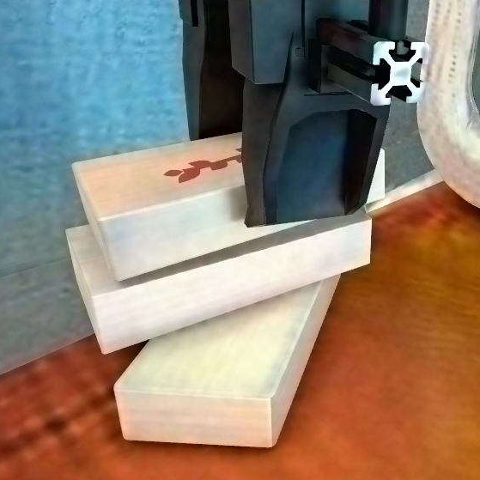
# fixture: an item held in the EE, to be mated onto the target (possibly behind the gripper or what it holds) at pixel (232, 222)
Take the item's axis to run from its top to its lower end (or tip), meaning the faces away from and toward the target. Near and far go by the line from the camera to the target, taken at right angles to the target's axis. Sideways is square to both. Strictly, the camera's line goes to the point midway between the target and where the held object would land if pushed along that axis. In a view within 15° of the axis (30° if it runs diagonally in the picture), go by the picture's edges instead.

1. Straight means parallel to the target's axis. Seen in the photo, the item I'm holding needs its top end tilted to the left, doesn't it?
No
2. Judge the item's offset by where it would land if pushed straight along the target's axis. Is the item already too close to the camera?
No
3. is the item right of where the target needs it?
yes
